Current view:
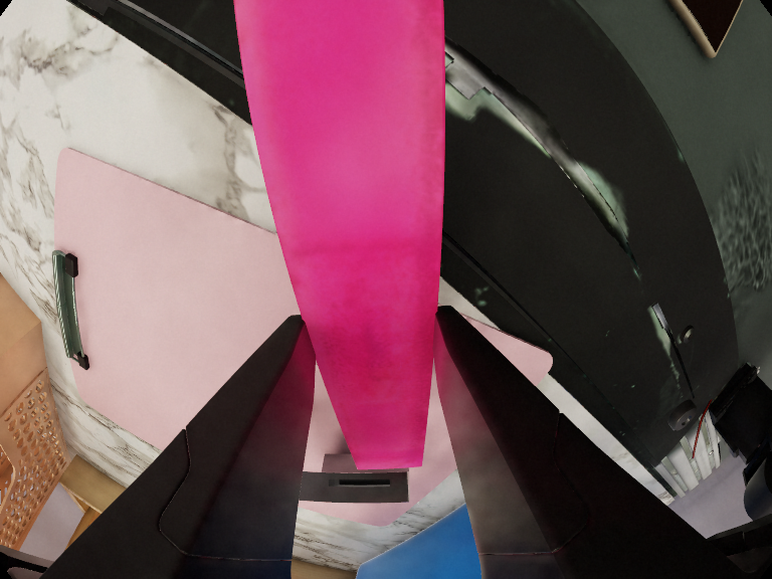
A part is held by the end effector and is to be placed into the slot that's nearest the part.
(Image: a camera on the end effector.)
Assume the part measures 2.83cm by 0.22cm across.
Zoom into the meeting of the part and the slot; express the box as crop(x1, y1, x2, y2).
crop(210, 249, 540, 579)
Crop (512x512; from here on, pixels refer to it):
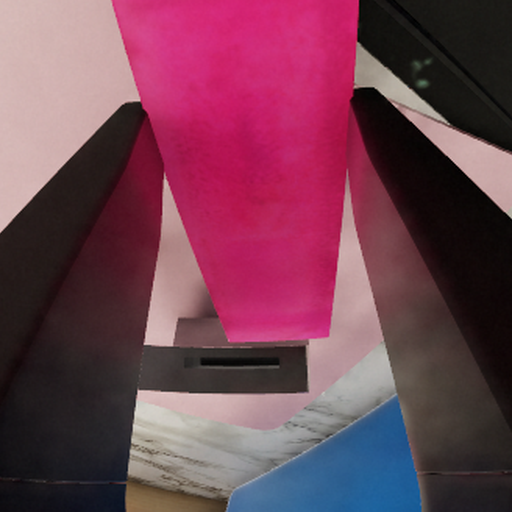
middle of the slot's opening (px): [230, 363]
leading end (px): [278, 337]
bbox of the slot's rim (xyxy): [183, 357, 279, 368]
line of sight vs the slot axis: 10°
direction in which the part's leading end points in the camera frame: [0.05, 0.77, 0.64]
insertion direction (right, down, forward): [0.09, 0.53, 0.85]
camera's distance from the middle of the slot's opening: 16.4 cm
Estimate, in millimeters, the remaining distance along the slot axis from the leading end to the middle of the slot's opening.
Can't tell exactly when looking along the axis: probably 9 to 27 mm. A look from the side would settle it.
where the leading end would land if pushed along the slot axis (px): [281, 338]
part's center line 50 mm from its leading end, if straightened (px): [259, 334]
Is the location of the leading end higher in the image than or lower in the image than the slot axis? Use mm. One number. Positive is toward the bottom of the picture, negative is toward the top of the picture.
-8
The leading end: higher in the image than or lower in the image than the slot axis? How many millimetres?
higher, 8 mm
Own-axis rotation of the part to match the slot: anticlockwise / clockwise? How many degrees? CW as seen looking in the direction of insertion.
clockwise, 1°
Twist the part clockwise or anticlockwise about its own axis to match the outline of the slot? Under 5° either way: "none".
none
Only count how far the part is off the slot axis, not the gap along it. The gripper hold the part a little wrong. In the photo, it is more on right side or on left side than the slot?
Right side
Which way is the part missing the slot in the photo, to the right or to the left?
It's missing it to the right.
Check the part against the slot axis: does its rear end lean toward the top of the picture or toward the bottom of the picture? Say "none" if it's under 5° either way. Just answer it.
up
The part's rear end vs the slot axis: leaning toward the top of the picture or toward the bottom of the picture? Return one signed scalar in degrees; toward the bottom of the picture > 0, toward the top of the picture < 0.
-18
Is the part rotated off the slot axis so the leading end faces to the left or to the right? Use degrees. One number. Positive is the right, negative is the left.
-2
